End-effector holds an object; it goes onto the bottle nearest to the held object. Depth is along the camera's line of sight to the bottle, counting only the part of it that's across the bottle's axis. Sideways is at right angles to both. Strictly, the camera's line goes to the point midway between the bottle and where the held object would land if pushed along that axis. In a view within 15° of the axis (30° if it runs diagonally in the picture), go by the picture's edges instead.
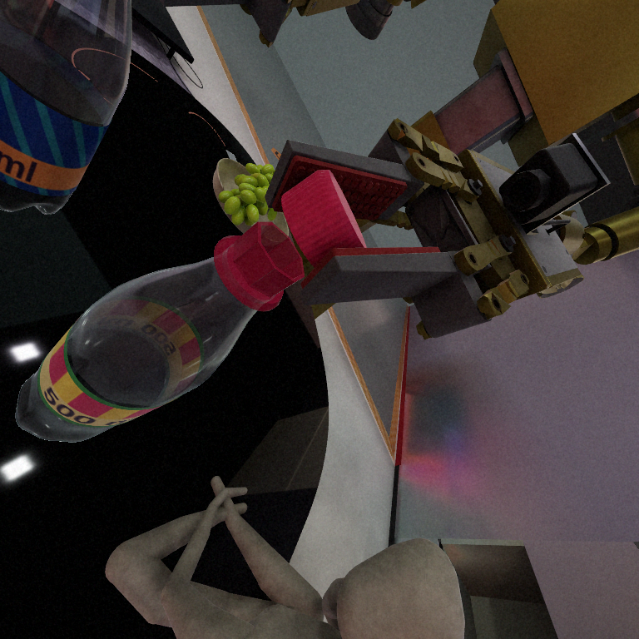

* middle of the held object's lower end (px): (308, 236)
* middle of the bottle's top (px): (282, 251)
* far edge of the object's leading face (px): (315, 230)
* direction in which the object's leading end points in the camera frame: [-0.86, 0.38, 0.35]
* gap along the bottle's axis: 10.2 mm
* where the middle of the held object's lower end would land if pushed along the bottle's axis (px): (286, 252)
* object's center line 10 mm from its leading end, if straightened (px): (331, 219)
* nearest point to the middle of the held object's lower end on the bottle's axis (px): (304, 235)
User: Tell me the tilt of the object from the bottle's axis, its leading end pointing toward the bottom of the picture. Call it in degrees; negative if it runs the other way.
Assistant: -4
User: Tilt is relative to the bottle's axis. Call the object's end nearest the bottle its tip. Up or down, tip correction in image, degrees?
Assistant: Down 4°
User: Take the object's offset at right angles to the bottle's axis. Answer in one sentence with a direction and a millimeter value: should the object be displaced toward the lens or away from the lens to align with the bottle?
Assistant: It should be displaced 2.2 mm toward the lens.
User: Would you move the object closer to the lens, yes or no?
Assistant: Yes
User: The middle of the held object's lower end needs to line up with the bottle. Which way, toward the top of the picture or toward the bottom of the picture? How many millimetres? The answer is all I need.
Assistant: up, 1.0 mm
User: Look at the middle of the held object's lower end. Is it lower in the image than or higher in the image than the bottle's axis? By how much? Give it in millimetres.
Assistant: lower, 1.0 mm
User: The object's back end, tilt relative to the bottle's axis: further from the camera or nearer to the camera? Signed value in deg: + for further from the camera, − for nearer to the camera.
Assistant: +5
